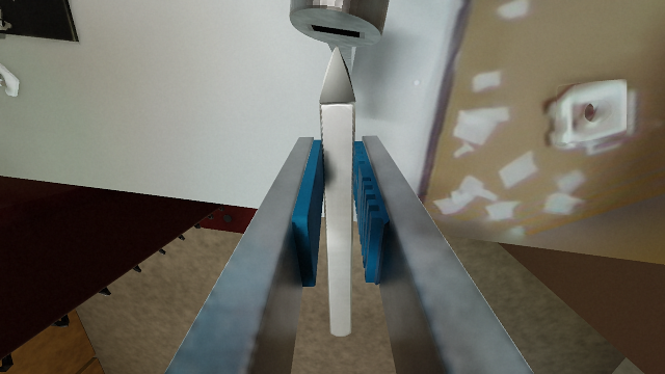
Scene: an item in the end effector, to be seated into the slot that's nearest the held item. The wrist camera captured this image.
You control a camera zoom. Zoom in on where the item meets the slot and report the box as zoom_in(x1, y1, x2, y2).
zoom_in(230, 0, 460, 230)
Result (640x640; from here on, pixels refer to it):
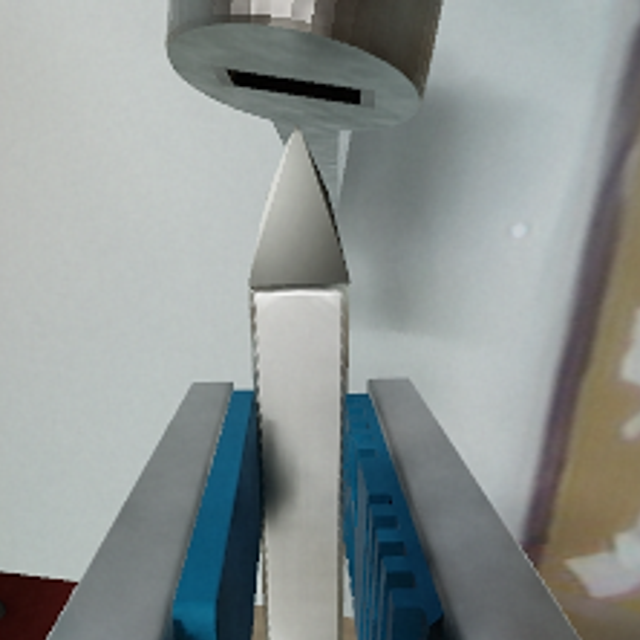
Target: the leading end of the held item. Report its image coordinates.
(296, 121)
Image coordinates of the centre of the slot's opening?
(294, 87)
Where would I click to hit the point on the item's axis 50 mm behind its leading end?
(303, 525)
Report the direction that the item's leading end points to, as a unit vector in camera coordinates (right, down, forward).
[-0.03, -0.92, -0.40]
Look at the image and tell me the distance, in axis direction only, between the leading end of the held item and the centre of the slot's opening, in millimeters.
3 mm
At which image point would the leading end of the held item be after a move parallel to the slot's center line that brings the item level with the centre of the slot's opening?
(301, 88)
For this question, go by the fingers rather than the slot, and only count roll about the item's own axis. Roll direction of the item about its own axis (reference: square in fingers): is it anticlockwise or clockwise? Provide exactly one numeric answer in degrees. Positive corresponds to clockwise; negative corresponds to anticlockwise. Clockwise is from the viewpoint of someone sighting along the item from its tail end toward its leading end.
1
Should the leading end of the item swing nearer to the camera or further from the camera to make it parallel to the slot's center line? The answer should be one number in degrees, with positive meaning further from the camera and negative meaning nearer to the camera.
3
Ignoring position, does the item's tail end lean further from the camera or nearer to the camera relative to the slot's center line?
further
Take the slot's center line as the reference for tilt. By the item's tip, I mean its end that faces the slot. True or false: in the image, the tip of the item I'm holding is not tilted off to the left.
False
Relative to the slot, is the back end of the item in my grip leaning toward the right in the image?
Yes
